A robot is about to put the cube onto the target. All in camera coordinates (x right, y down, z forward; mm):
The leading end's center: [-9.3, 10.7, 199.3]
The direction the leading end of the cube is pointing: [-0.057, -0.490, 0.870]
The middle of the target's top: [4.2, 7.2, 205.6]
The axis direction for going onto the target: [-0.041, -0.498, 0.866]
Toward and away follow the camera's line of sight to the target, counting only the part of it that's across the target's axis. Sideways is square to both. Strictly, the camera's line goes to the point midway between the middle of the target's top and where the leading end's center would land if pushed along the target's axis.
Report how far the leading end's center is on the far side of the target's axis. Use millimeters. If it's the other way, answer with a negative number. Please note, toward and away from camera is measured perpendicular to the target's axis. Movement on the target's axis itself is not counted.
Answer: -1
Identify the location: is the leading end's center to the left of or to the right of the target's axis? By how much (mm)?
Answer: left, 14 mm
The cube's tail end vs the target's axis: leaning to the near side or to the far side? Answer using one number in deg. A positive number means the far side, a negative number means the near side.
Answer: -1
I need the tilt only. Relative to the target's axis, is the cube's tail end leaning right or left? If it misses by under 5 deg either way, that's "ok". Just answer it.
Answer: ok
